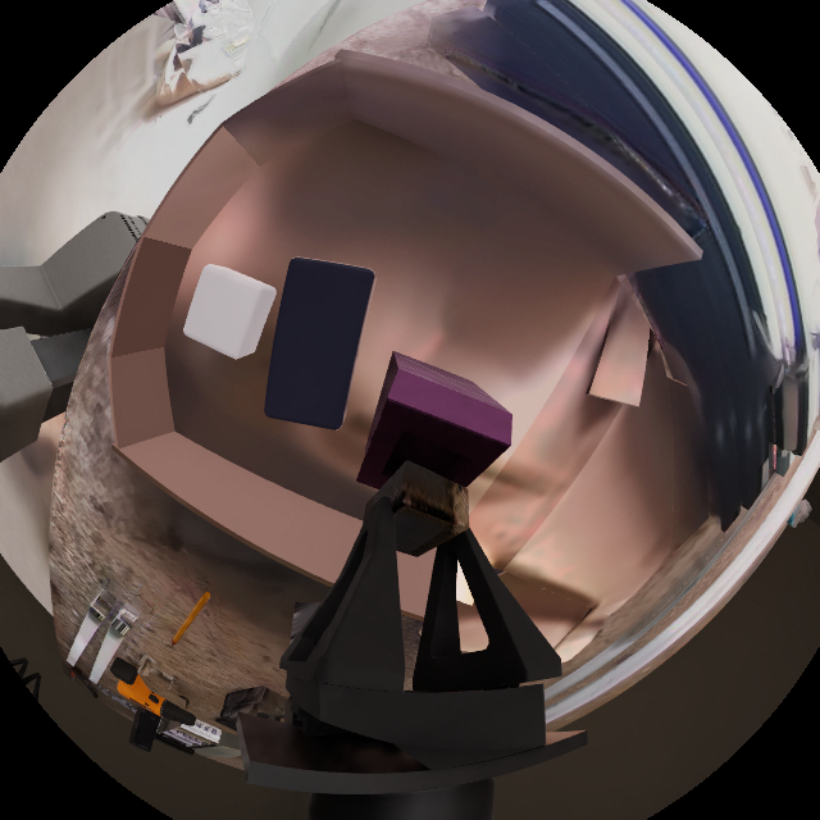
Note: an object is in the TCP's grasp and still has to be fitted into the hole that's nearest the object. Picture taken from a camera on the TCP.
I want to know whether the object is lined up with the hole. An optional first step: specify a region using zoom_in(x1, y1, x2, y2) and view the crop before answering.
zoom_in(330, 370, 530, 570)
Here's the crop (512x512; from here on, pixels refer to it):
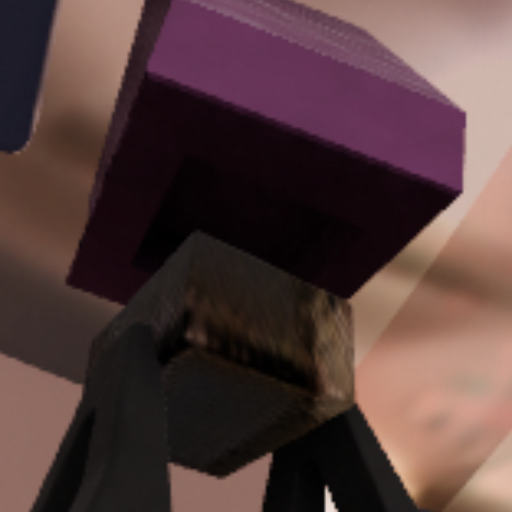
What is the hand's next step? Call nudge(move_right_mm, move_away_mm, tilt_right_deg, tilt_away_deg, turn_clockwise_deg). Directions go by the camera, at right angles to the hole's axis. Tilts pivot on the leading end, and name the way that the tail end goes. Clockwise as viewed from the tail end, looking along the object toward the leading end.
nudge(0.7, 0.5, -7, 7, -11)
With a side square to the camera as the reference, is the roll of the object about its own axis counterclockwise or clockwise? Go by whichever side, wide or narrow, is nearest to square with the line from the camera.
Clockwise
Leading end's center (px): (214, 321)
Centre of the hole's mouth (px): (236, 249)
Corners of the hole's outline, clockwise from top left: (185, 153), (372, 222), (275, 321), (126, 269)
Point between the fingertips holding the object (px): (223, 363)
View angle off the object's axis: 58 deg
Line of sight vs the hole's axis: 60 deg
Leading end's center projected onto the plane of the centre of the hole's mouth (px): (233, 247)
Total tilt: 10 deg
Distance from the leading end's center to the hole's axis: 0.8 mm
